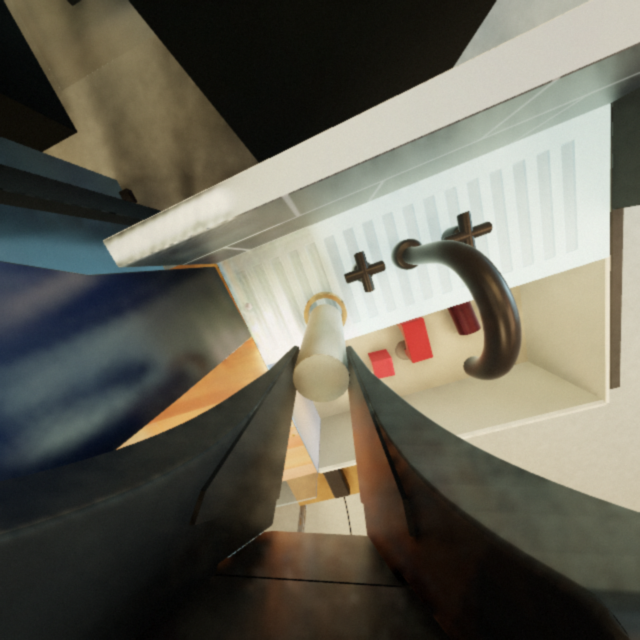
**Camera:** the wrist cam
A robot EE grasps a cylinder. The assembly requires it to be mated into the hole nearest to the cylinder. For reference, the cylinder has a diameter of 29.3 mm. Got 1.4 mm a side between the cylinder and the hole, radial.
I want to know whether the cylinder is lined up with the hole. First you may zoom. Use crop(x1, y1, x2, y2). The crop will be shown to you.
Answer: crop(290, 270, 410, 390)
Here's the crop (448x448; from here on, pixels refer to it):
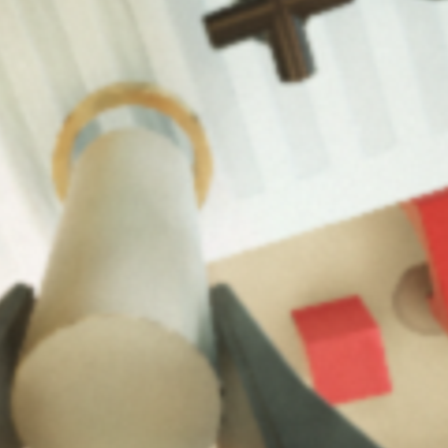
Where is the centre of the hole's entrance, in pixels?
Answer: (132, 169)
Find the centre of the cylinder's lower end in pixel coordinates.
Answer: (132, 184)
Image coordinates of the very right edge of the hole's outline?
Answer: (197, 172)
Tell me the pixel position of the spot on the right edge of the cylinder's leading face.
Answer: (192, 187)
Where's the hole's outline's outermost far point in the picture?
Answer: (129, 231)
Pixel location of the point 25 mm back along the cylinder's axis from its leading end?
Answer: (129, 225)
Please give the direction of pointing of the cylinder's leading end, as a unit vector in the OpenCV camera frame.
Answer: [0.05, -0.35, 0.94]
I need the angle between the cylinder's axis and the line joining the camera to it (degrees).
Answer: 20
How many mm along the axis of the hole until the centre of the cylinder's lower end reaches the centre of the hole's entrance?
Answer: Unclear from this far: about 2 to 22 mm. A closer look would settle it.
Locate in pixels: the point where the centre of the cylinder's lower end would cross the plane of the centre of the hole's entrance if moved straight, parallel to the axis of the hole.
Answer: (132, 176)
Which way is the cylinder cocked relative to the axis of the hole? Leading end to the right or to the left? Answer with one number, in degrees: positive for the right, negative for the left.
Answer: 0
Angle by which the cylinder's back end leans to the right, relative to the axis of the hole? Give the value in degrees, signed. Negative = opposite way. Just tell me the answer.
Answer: 0
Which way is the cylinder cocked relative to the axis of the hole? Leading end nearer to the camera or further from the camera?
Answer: Nearer
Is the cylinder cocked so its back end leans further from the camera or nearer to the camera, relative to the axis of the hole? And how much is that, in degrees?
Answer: 4° further
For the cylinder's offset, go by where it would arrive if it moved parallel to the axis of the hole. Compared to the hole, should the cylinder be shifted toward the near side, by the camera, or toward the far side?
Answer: Toward the near side, 2 mm.
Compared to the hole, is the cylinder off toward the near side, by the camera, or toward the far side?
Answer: Toward the far side, 2 mm.
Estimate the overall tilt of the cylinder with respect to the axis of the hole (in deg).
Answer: 4
